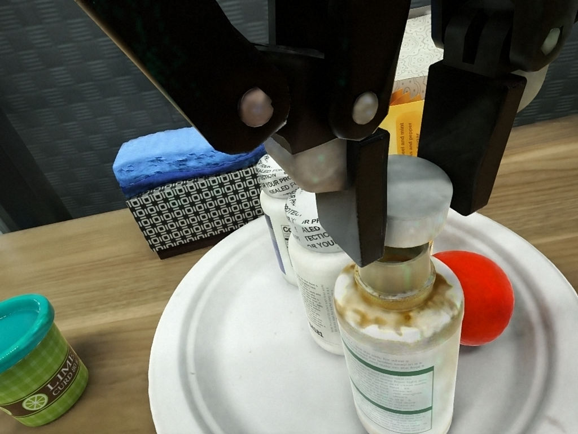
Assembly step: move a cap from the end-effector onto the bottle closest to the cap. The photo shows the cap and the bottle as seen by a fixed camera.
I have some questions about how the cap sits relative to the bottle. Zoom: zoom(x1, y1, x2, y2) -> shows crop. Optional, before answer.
zoom(330, 140, 470, 280)
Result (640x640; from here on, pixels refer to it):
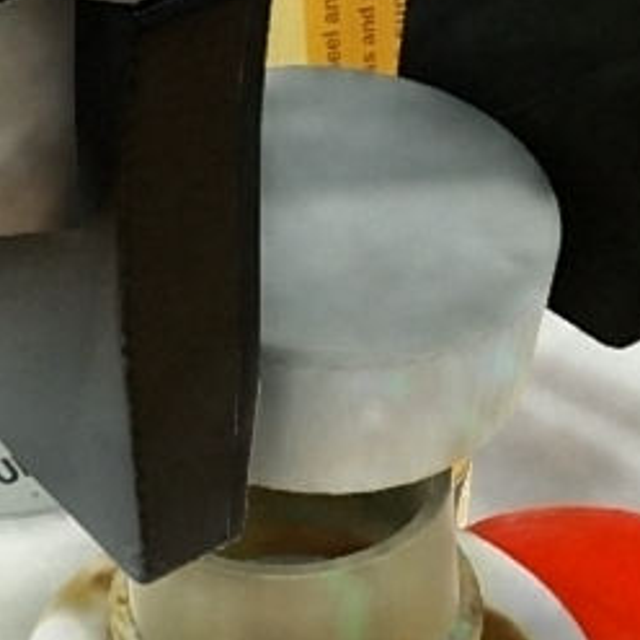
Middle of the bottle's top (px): [281, 465]
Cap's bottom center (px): [299, 331]
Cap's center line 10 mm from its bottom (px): [317, 211]
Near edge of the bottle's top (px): [286, 576]
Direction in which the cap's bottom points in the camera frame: [0.11, 0.70, 0.71]
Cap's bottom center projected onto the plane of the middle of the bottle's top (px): [305, 458]
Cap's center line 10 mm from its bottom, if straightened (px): [292, 193]

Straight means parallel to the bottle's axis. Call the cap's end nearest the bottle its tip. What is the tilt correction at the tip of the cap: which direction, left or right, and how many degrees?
Right, 7.7°

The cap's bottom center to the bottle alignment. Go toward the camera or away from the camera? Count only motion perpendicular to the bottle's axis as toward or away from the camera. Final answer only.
Toward

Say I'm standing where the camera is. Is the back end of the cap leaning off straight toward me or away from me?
Toward

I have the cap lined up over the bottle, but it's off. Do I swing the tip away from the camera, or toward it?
Toward the camera.
